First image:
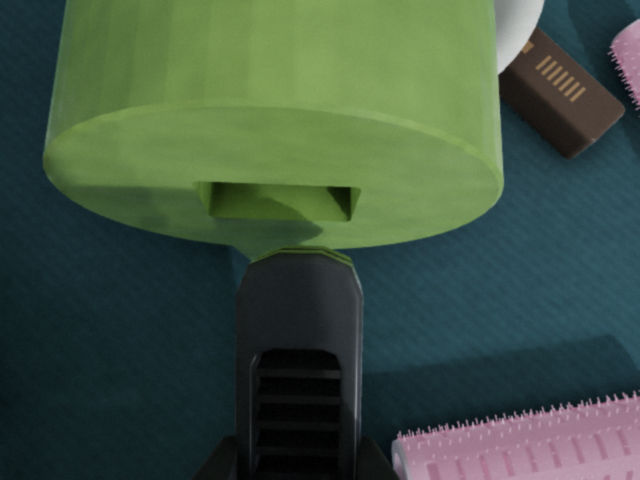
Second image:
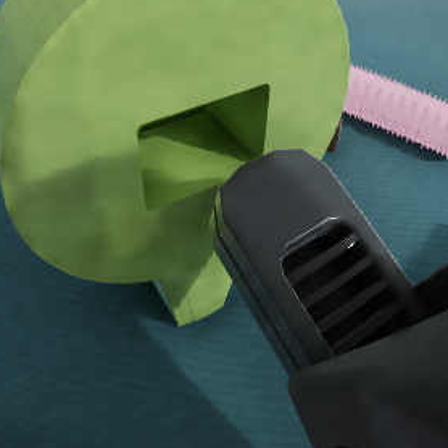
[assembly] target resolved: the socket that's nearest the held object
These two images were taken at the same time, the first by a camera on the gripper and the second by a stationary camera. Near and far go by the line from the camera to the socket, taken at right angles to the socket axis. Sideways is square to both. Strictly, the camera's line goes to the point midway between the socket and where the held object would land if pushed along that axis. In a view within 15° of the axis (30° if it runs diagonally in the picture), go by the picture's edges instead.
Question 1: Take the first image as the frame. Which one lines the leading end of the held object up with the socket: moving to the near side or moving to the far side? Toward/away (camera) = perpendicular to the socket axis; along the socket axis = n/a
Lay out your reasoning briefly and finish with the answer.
The first image: leading end at (302, 248), socket at (278, 203)
The second image: leading end at (248, 177), socket at (208, 149)
Let g be the gap along the axis, d the offset away from the first image's camera, and s the offset to the right in the first image
s ≈ 4.4 mm
In the first image it looks 7.7 mm out along the axis: 0.96 g + 0.29 d - 0.01 s = 7.7
In the second image it looks 1.9 mm across the axis (right is positive): -0.54 d + 0.84 s = 1.9
Solving: g = 7.1 mm, d = 3.3 mm
Final answer: Near side
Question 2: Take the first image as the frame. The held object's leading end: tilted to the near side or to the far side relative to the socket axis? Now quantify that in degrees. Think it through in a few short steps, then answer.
If it were straight, the held object would be seen about 77° from end-on
It's seen about 96° from end-on
Its rear end leans 96 - 77 = 19° to the far side, so its leading end points to the near side
Final answer: Near side, 19°
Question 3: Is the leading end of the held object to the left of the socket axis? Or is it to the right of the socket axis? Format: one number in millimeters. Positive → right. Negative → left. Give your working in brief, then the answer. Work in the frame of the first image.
Leading end at (302, 248), socket at (278, 203)
Gap along the axis ≈ 7.0 mm
Pushed straight in, it lands at (303, 210)
Its miss has a component of 25.2 px right
Scale that way ≈ 5.74 px/mm
Offset = 25.2 / 5.74 = 4.4 mm
Final answer: 4.4
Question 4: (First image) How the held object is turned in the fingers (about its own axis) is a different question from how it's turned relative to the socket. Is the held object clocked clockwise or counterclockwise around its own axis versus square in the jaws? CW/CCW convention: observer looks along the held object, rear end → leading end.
Counterclockwise
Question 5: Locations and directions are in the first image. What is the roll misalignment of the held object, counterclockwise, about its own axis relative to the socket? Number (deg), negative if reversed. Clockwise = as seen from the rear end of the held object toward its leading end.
4
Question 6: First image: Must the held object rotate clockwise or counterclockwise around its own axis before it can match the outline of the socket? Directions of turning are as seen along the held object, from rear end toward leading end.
Clockwise
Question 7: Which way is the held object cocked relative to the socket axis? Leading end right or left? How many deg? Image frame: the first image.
Left, 2°
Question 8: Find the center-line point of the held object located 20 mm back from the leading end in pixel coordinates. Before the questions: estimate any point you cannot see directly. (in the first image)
(301, 361)
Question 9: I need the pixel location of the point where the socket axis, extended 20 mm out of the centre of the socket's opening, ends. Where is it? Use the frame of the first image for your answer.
(273, 321)
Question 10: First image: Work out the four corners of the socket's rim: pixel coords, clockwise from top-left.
(190, 180), (362, 187), (350, 222), (210, 217)
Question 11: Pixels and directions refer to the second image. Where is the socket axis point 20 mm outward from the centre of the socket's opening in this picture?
(273, 221)
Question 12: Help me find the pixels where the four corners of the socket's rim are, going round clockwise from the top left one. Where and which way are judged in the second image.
(136, 126), (270, 81), (261, 165), (146, 212)
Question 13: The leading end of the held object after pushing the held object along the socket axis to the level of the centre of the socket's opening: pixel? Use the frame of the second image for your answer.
(227, 155)
